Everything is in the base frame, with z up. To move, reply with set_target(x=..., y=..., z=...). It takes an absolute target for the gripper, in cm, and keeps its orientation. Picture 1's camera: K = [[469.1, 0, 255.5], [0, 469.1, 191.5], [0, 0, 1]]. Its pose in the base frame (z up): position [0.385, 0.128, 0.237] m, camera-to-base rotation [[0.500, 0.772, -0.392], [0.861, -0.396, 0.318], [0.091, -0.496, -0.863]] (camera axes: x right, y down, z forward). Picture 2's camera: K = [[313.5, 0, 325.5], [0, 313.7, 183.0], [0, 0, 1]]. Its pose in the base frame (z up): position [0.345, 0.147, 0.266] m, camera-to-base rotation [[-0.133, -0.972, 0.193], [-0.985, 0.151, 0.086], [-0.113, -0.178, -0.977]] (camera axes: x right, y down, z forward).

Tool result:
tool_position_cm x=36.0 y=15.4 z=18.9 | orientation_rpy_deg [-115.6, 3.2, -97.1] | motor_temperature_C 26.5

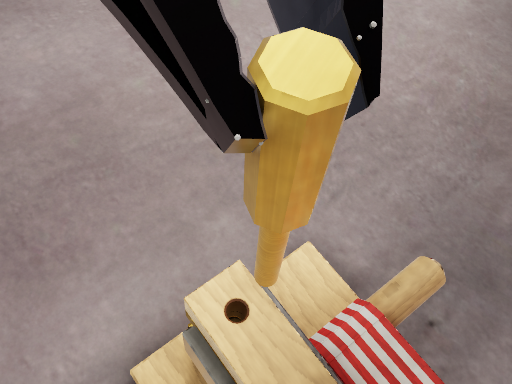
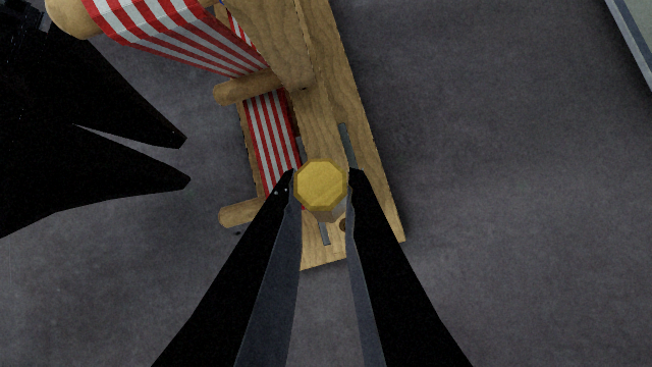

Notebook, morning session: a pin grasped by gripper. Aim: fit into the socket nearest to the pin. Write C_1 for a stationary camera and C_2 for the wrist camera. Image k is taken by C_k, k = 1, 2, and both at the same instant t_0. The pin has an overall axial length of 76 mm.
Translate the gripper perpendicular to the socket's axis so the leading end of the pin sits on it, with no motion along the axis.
set_target(x=35.7, y=14.9, z=18.9)
